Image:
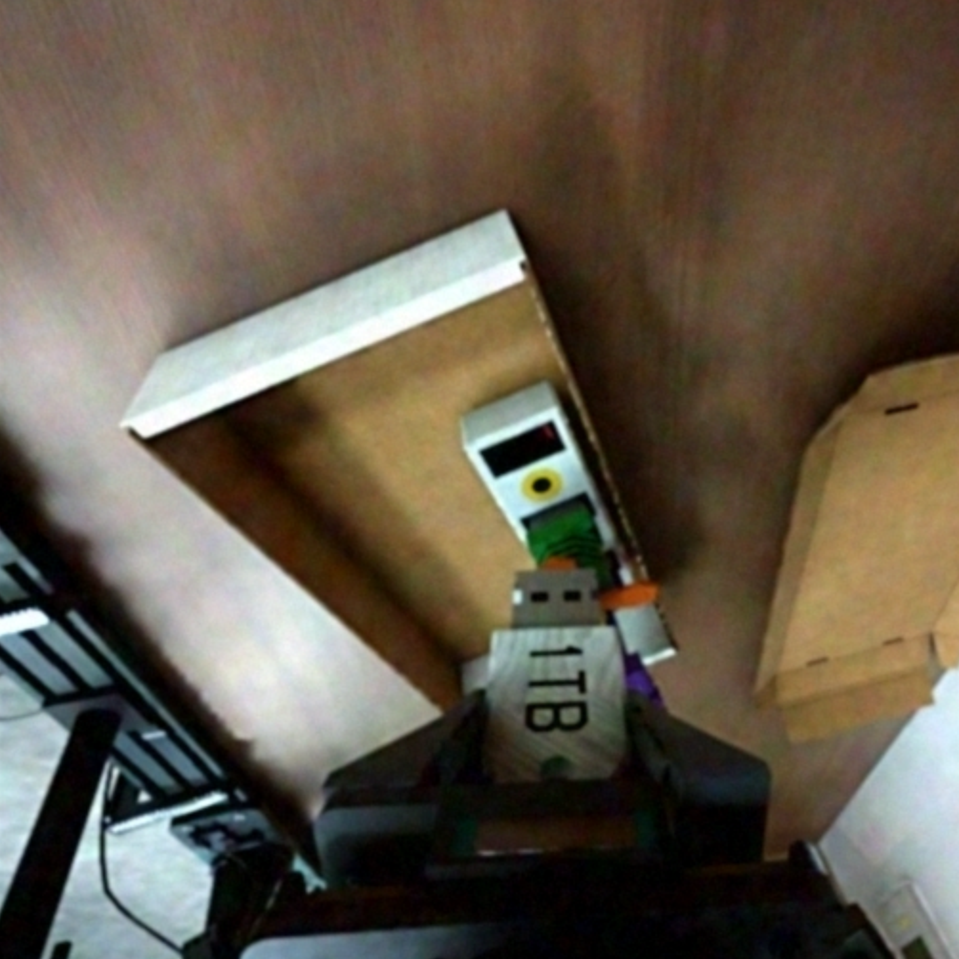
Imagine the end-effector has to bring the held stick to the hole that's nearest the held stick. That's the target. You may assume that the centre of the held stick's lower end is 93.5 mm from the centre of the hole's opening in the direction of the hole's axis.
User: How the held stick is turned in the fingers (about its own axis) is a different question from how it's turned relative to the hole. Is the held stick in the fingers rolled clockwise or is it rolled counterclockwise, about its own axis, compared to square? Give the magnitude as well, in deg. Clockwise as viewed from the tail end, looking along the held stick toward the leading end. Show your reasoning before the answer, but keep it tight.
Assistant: Across its leading end, its midline runs from (516, 580) to (595, 577)
Square in the fingers, that would run from (516, 580) to (595, 578)
So it's rolled about 0°
So: 0 degrees
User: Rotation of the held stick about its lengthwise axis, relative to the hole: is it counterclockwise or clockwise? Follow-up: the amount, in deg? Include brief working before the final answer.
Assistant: Across its leading end, its midline runs from (516, 580) to (595, 577)
Matched to the hole, that would run from (519, 590) to (593, 567)
So it's rolled about 20° clockwise
So: 20 degrees clockwise
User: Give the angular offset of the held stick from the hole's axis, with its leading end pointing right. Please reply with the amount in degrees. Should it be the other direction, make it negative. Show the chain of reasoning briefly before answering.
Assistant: Leading end at (556, 579)
50 mm back along its center line: (557, 670)
If it were straight, that would be at (581, 678)
The difference has a component of 21.9 px left
At about 2.76 px/mm, that's 21.9 / 2.76 = 7.9 mm
Its tail end leans asin(7.9 / 50) = 9° that way, so its leading end points right
So: 9
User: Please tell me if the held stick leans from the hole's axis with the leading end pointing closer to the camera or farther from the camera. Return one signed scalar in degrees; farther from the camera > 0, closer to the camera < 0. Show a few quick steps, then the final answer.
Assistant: If it were straight, the held stick would be seen about 49° from end-on
It's seen about 41° from end-on
Its tail end leans 49 - 41 = 8° closer to the camera, so its leading end points farther from the camera
So: 8
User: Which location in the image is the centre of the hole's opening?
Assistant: (523, 450)
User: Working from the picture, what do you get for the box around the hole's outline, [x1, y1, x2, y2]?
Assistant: [482, 423, 562, 476]
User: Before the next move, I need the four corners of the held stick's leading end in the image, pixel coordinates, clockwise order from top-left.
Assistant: (515, 569), (595, 566), (595, 588), (517, 591)
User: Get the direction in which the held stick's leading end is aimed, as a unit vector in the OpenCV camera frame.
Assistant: [-0.07, -0.59, 0.80]
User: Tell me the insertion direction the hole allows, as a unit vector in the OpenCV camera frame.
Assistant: [-0.24, -0.68, 0.69]
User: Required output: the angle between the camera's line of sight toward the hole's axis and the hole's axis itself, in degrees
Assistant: 37
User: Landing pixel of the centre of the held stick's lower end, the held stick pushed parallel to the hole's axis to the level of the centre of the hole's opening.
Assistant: (522, 450)
